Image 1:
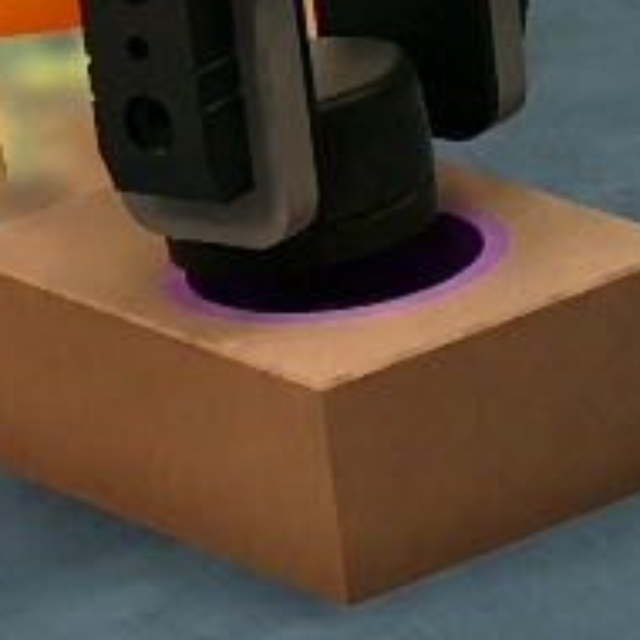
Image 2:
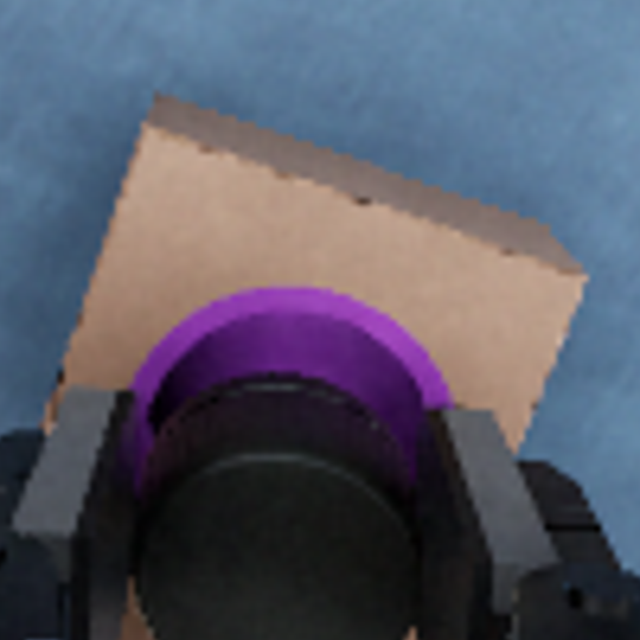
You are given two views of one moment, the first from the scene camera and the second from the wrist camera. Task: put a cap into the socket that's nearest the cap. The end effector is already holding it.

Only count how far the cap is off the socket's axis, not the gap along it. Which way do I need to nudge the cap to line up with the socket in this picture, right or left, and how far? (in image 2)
Right, 2 mm
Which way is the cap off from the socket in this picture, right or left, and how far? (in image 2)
Left, 2 mm
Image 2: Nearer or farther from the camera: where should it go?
nearer
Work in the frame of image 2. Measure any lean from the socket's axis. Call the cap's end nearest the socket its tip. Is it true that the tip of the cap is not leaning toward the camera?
No
